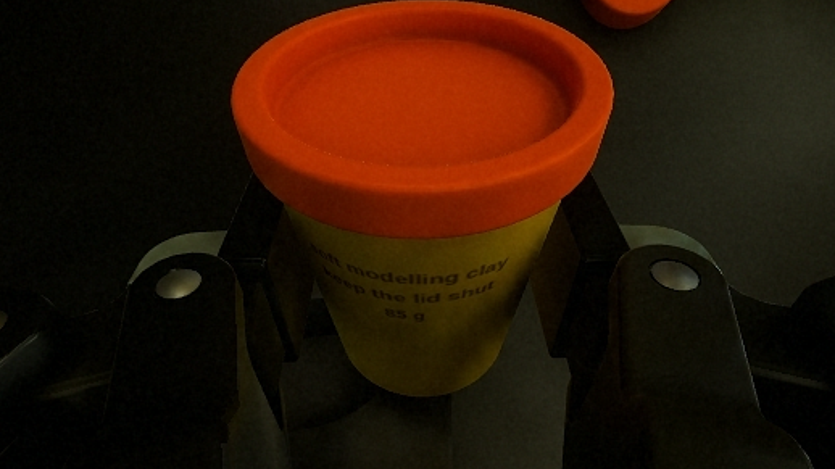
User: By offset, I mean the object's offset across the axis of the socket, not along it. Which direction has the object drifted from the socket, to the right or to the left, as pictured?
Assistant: It has drifted to the right.
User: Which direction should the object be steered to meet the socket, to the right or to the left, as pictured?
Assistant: It should be steered to the left.
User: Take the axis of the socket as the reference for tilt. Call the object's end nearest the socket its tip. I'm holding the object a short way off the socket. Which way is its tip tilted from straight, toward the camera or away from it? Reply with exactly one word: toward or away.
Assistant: away
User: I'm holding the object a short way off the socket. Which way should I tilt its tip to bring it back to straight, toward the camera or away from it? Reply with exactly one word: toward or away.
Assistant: toward
